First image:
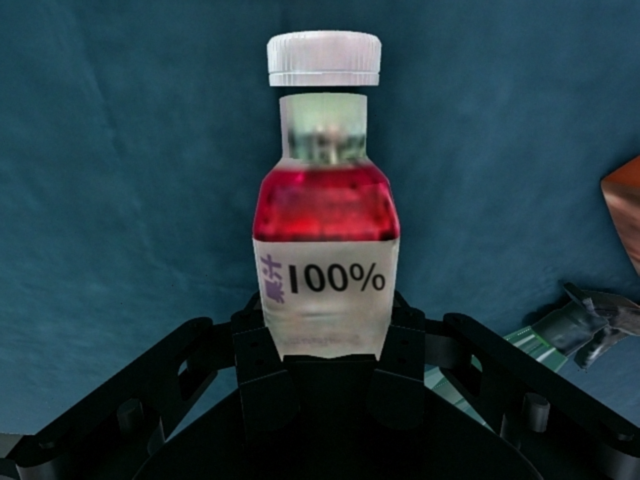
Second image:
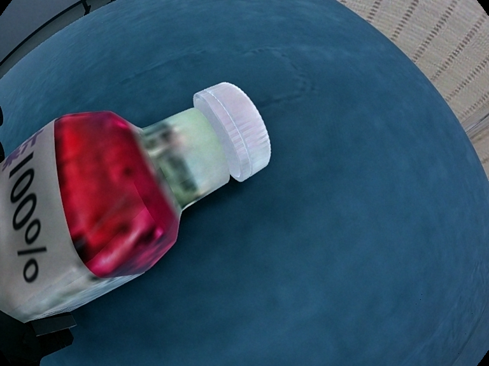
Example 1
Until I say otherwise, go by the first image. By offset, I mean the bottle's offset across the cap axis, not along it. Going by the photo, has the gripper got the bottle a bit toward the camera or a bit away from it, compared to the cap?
A bit away from the camera, 2.2 mm.
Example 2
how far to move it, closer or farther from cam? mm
closer, 2.2 mm
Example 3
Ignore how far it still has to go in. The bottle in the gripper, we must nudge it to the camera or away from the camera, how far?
To the camera, 2.2 mm.
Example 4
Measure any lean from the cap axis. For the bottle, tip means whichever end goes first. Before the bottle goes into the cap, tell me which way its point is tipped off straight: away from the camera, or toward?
Away
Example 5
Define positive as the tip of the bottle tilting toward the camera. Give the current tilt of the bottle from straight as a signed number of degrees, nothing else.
-7
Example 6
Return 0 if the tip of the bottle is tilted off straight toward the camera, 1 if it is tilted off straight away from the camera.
1
